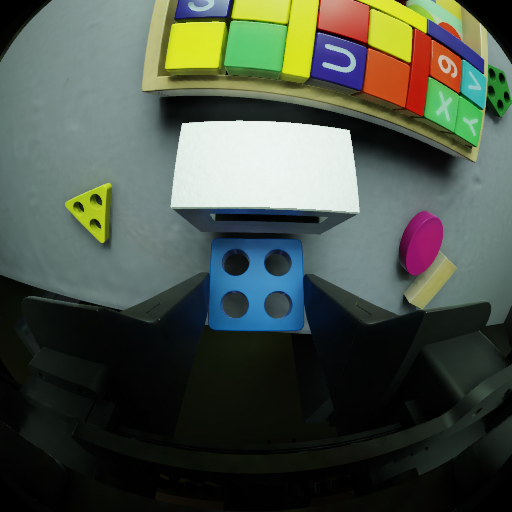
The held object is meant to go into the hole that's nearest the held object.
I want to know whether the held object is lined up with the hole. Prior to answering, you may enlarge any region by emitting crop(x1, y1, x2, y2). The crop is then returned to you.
crop(130, 150, 370, 390)
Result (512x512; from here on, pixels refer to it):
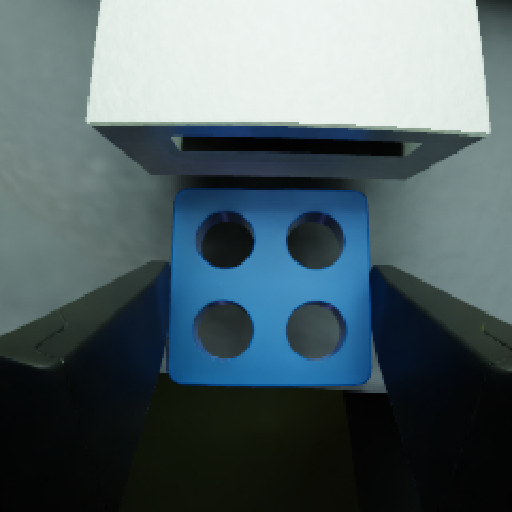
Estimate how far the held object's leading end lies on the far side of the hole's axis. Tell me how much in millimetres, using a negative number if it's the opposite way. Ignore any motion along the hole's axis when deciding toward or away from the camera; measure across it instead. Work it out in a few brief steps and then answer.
Leading end at [270, 193], hole at [296, 145]
Gap along the axis ≈ 7.6 mm
Pushed straight in, it lands at [271, 161]
Its miss has a component of 16.3 px further from the camera
Scale that way ≈ 0.95 px/mm
Offset = 16.3 / 0.95 = 17.2 mm
Final answer: +17.2
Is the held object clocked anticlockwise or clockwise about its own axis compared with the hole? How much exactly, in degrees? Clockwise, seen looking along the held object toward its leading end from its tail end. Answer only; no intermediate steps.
anticlockwise, 1°
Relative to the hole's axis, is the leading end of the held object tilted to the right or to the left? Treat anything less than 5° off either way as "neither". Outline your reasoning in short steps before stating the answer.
Leading end at [270, 193]
30 mm back along its center line: [269, 322]
If it were straight, that would be at [268, 321]
The difference has a component of 1.6 px to the right
At about 4.38 px/mm, that's 1.6 / 4.38 = 0.4 mm
Its tail end leans asin(0.4 / 30) = 1° that way, so its leading end points to the left
Final answer: neither
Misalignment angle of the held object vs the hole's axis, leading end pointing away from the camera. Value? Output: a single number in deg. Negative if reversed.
+10
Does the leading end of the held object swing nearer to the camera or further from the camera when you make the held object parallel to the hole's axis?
nearer
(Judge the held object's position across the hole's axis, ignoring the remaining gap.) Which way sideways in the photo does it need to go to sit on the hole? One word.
right
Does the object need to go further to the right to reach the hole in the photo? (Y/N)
Y
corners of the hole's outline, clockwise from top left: [169, 136], [424, 143], [404, 156], [180, 151]
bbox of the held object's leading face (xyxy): [176, 187, 364, 200]
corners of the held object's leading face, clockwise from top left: [176, 187], [364, 189], [358, 200], [182, 198]
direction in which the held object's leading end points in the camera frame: [0.01, -0.97, 0.24]
